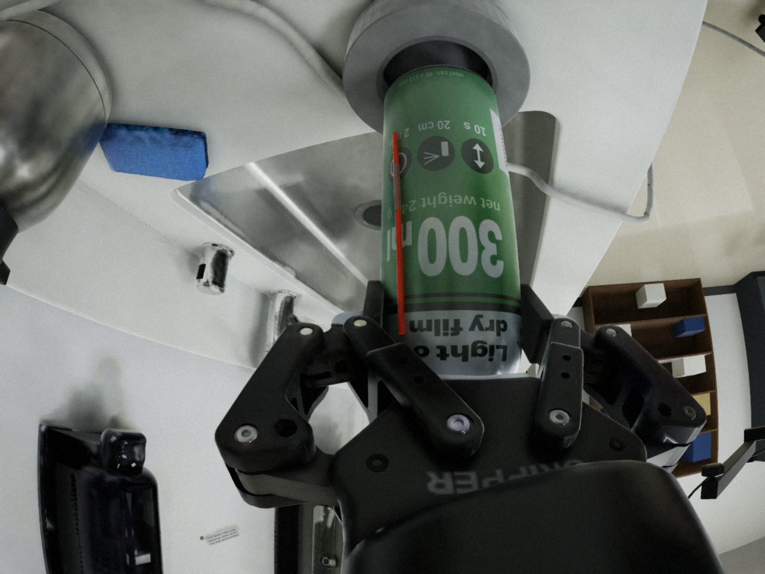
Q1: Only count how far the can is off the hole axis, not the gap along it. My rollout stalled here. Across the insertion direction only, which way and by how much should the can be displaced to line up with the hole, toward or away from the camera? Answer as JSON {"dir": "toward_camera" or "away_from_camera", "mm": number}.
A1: {"dir": "toward_camera", "mm": 4.9}
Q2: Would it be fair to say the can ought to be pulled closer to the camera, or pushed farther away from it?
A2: pulled
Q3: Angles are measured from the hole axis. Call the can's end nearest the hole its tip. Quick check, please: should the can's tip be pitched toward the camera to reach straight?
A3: No
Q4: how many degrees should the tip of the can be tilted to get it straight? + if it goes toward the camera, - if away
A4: -8°
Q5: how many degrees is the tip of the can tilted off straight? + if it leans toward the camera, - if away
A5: +8°
